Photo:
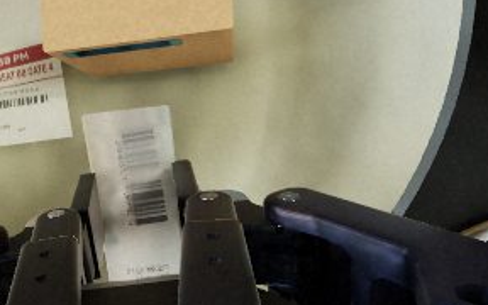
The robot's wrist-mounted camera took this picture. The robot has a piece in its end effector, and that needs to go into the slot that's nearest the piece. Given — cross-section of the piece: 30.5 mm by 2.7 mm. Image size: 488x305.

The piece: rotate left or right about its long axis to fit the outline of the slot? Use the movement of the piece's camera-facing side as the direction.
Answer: Left

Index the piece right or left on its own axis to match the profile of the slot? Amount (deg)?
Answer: Left, 9.6°

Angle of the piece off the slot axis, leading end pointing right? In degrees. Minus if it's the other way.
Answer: -3.8

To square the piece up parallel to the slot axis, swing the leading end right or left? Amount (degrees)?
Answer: Right, 3.8°

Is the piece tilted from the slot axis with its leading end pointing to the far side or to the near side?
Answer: Near side

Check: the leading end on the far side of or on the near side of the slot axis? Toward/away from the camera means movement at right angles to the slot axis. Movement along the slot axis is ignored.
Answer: Near side

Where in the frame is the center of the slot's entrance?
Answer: (121, 49)

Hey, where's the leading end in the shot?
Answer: (124, 108)

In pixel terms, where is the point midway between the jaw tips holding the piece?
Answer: (136, 194)

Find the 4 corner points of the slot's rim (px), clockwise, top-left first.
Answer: (71, 52), (168, 40), (172, 45), (79, 57)

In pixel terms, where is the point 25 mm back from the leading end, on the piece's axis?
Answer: (133, 179)

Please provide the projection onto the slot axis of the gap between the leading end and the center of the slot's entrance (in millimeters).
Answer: 23.0 mm

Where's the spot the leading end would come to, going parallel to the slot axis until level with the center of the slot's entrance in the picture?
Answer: (121, 42)
